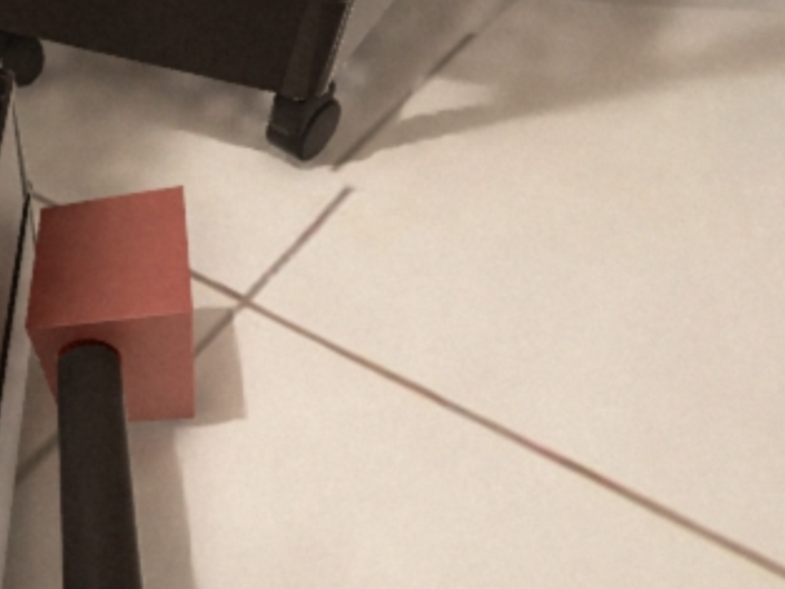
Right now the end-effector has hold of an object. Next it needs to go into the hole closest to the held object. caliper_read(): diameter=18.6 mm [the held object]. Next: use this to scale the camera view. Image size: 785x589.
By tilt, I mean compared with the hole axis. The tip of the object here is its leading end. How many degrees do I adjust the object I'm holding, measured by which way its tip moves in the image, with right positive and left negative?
5°
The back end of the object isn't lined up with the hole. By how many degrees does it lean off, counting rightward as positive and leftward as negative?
+5°
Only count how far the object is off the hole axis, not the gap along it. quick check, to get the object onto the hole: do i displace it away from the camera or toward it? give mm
away from the camera, 4.5 mm
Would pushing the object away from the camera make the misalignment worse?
No
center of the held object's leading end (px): [88, 366]
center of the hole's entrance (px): [88, 361]
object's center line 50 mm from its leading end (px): [99, 529]
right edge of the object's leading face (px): [120, 365]
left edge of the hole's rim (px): [55, 360]
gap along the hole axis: 5.3 mm
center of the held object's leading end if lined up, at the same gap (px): [88, 375]
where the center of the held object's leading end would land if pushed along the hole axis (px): [89, 351]
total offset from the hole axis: 4.5 mm
